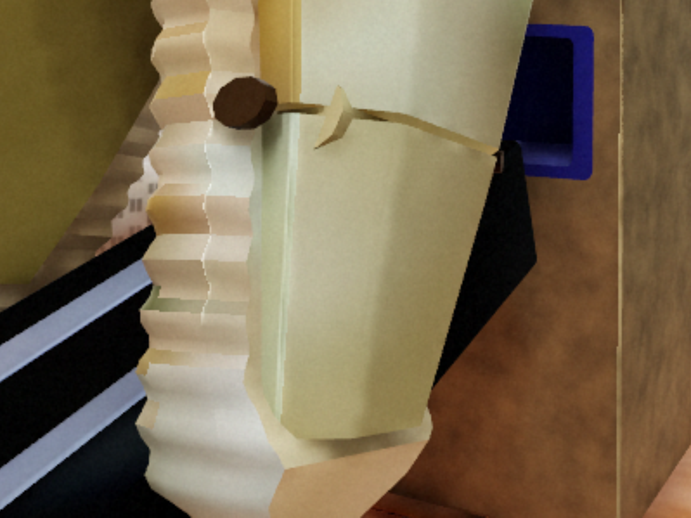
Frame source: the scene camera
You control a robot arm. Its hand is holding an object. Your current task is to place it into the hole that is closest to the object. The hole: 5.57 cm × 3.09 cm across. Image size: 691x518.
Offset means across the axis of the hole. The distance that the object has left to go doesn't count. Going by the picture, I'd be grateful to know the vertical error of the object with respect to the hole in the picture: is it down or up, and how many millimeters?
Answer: Down, 19.7 mm

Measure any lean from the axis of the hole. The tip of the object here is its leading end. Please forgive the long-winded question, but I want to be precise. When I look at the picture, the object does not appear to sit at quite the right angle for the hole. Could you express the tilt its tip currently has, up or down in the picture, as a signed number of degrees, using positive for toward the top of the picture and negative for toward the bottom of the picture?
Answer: +17°

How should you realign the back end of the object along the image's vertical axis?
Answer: Tilt it up

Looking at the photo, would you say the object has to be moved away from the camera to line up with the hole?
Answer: No
